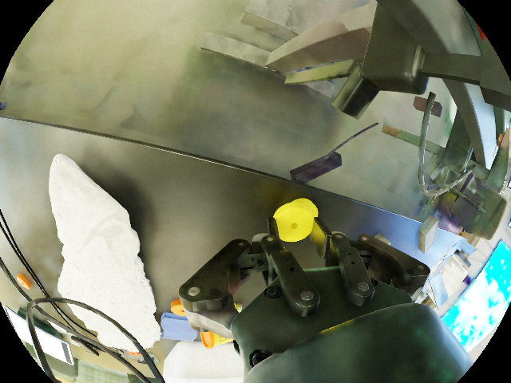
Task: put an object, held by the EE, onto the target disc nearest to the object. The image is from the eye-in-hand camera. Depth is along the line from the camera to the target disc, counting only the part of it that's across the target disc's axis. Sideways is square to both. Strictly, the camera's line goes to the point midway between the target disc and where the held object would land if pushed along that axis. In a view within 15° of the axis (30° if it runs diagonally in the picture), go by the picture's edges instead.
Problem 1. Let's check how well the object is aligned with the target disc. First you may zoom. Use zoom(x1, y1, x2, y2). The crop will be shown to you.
zoom(230, 160, 340, 270)
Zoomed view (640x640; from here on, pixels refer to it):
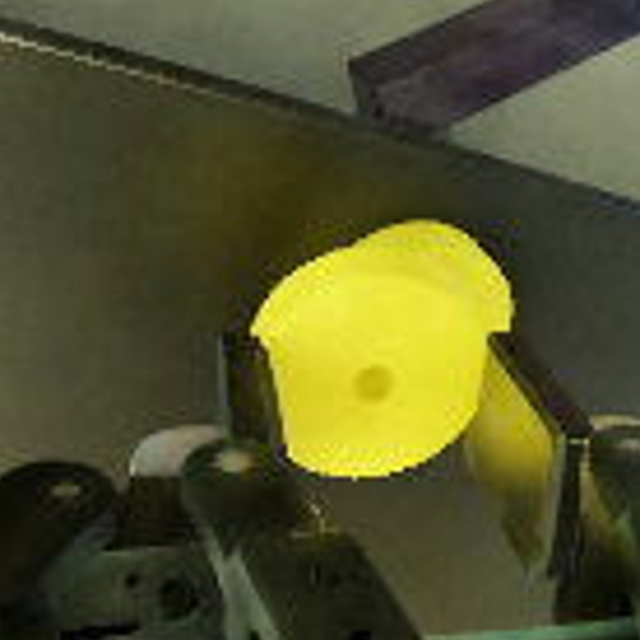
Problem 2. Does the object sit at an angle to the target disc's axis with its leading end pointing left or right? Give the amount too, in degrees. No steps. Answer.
8° right
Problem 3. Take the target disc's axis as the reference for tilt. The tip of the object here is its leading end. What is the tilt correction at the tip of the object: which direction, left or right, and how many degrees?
Left, 8°
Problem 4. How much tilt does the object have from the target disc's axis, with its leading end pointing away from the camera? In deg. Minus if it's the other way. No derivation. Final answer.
11
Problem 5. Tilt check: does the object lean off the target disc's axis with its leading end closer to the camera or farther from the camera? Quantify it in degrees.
11° farther
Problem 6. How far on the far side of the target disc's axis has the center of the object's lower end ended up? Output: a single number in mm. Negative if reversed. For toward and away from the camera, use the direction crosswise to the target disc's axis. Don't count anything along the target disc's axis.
-14.5
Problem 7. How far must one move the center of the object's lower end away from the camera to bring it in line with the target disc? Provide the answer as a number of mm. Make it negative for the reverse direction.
14.5
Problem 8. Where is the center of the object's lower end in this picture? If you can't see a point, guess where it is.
(361, 346)
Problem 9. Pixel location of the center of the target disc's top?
(421, 344)
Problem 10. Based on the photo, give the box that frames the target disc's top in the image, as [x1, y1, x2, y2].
[323, 252, 514, 427]
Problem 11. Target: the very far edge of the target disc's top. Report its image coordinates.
(459, 402)
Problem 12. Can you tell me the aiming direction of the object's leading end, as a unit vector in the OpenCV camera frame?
[-0.01, -0.41, 0.91]
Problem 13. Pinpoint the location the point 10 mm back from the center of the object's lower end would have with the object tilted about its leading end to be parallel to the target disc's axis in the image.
(386, 384)
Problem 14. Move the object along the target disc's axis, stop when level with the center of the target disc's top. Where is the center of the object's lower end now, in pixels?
(345, 321)
